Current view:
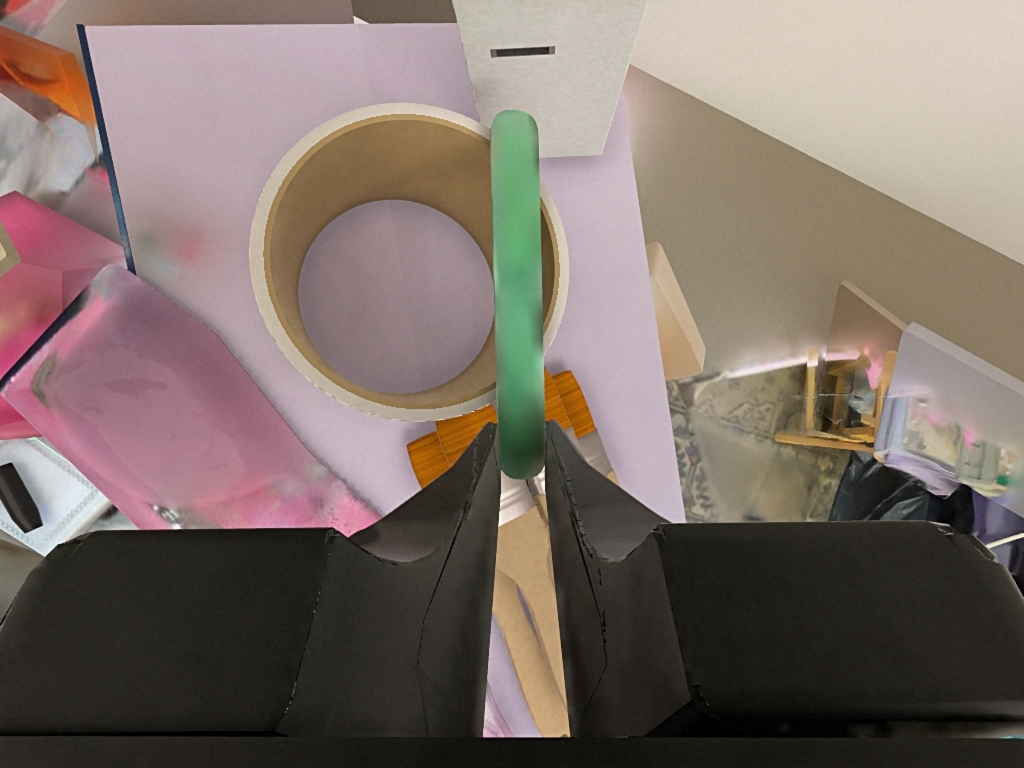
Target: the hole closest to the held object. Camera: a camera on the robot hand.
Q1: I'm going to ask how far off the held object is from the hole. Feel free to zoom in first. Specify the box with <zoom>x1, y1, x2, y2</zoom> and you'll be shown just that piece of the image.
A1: <zoom>380, 0, 660, 280</zoom>
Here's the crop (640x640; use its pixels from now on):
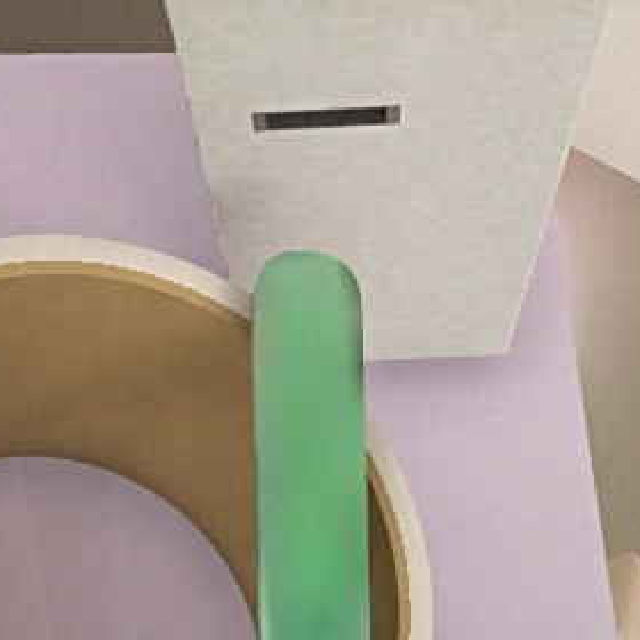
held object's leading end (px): (305, 255)
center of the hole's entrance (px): (326, 118)
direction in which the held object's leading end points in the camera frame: [-0.02, -1.00, -0.03]
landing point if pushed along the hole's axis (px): (302, 117)

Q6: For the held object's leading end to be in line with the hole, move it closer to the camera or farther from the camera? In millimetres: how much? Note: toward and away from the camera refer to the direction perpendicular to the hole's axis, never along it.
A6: farther, 0.4 mm

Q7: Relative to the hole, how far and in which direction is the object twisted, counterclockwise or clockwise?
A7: It's twisted 14.0° clockwise.

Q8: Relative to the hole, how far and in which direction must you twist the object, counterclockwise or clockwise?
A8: Twist it 14.0° counterclockwise.

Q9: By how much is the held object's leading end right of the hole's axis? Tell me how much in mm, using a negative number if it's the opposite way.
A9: -2.8
